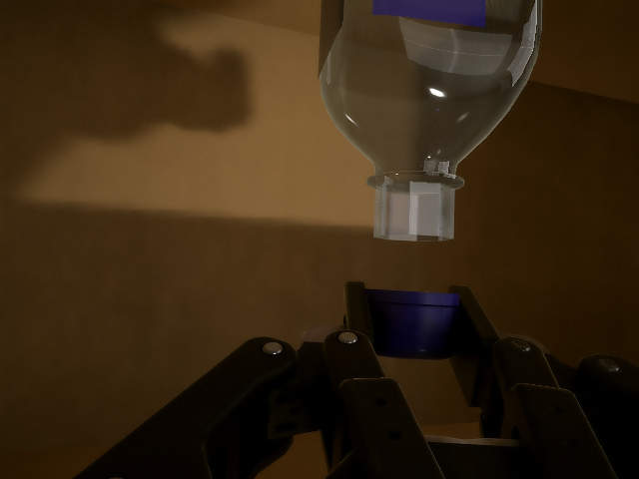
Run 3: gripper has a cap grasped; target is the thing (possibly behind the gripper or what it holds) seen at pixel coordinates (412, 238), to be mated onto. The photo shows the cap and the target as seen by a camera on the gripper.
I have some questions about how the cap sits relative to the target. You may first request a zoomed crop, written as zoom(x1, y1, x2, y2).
zoom(290, 200, 500, 410)
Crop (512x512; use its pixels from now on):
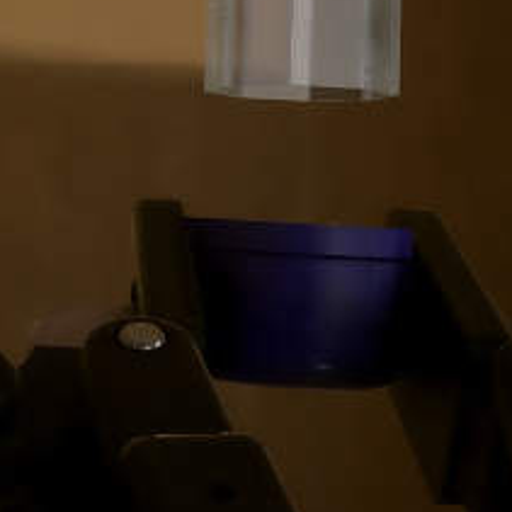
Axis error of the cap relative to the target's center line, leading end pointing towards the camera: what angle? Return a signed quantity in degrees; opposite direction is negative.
-1
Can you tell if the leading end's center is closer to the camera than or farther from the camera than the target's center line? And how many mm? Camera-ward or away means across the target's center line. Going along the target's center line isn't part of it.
Hard to tell from this view: somewhere between 12.0 mm closer and 5.0 mm farther. A closer look or another angle would help.
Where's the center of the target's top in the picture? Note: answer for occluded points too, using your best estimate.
(299, 93)
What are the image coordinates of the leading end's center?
(292, 222)
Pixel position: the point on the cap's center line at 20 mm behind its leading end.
(286, 377)
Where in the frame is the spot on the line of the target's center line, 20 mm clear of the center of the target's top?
(295, 243)
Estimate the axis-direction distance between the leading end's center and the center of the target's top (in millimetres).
17.3 mm
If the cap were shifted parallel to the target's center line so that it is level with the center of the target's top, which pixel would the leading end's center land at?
(295, 92)
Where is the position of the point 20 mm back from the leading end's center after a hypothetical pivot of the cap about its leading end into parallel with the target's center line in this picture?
(287, 376)
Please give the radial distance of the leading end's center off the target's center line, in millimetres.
2.1 mm
